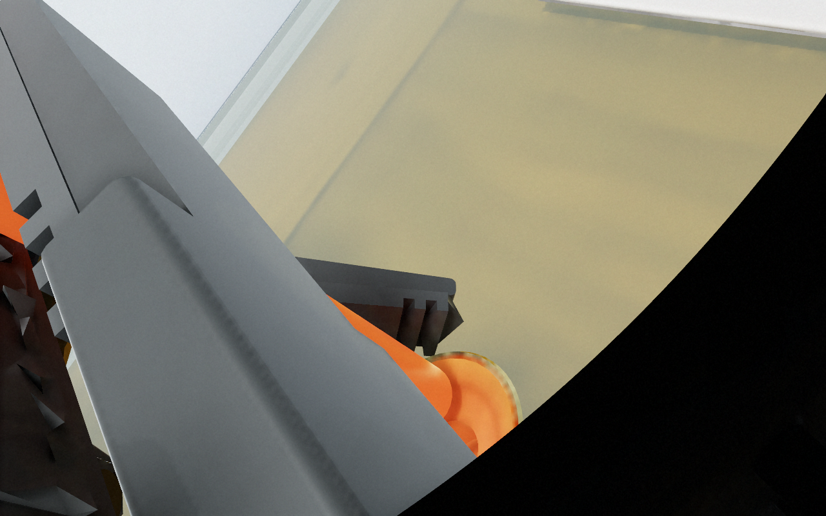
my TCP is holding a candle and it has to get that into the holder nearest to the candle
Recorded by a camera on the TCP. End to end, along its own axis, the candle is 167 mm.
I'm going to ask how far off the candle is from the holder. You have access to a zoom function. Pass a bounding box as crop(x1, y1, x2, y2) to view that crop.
crop(280, 126, 670, 516)
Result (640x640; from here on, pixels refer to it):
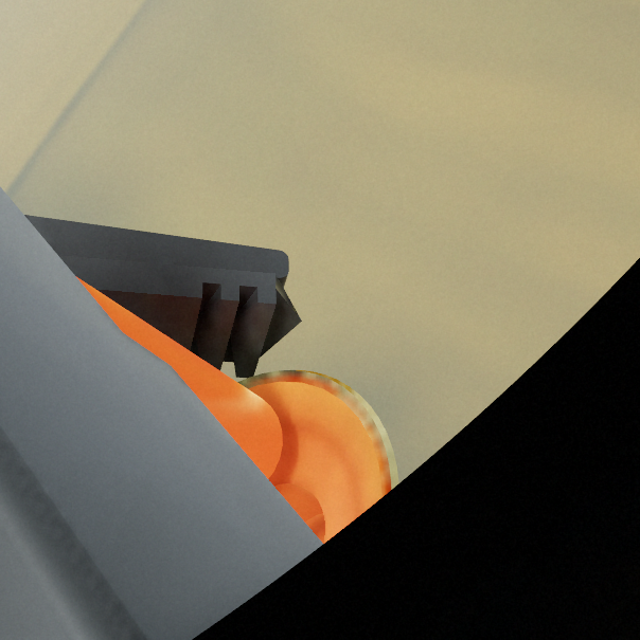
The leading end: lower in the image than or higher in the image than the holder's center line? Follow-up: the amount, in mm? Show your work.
Leading end at [235, 447], holder at [248, 524]
Gap along the axis ≈ 1.9 mm
Pushed straight in, it lands at [246, 453]
Its miss has a component of 60.4 px toward the top of the picture
Scale that way ≈ 9.67 px/mm
Offset = 60.4 / 9.67 = 6.2 mm
Answer: higher, 6.2 mm
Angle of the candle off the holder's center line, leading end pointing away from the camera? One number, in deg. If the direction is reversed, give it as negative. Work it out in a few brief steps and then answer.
Leading end at [235, 447]
10 mm back along its center line: [194, 423]
If it were straight, that would be at [176, 410]
The difference has a component of 18.9 px nearer to the camera
At about 6.82 px/mm, that's 18.9 / 6.82 = 2.8 mm
Its tail end leans asin(2.8 / 10) = 16° that way, so its leading end points further from the camera
Answer: 16
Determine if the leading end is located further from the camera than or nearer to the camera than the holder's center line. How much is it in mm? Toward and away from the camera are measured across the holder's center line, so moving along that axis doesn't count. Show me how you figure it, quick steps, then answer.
Leading end at [235, 447], holder at [248, 524]
Gap along the axis ≈ 1.9 mm
Pushed straight in, it lands at [246, 453]
Its miss has a component of 35.4 px further from the camera
Scale that way ≈ 7.01 px/mm
Offset = 35.4 / 7.01 = 5.0 mm
Answer: further, 5.0 mm
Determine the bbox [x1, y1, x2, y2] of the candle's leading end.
[187, 393, 286, 502]
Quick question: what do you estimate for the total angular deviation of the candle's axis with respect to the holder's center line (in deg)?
16°
